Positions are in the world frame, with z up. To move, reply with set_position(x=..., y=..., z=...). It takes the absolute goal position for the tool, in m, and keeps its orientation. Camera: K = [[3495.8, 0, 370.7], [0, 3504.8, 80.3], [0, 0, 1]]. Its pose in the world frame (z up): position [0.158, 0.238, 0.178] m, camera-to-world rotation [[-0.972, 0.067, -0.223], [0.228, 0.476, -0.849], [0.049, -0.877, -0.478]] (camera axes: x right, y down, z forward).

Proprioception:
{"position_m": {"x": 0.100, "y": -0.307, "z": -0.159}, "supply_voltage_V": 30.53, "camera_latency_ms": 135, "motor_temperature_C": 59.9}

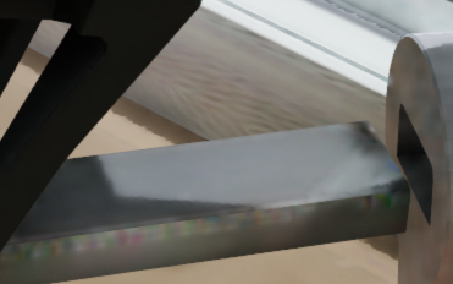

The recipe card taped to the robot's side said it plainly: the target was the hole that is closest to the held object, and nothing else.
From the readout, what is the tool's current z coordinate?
-0.159 m
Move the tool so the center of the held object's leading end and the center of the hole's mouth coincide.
set_position(x=0.094, y=-0.308, z=-0.157)
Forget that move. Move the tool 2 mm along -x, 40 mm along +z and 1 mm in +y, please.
set_position(x=0.098, y=-0.306, z=-0.119)
